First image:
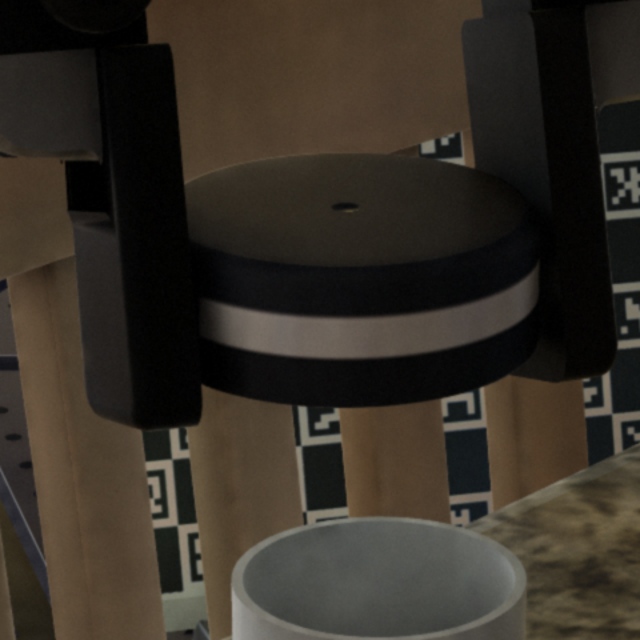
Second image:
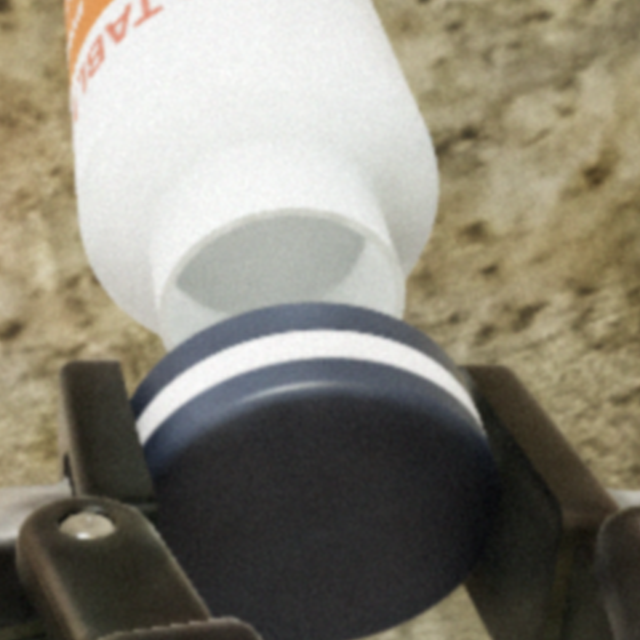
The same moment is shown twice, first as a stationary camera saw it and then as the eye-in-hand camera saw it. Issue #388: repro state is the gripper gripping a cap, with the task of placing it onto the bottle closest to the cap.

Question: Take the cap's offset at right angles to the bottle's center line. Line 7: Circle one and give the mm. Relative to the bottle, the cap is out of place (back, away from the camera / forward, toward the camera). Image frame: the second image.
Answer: Forward, toward the camera, 2.7 mm
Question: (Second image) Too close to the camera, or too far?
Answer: Too close.
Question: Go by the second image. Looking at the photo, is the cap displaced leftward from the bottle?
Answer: Yes
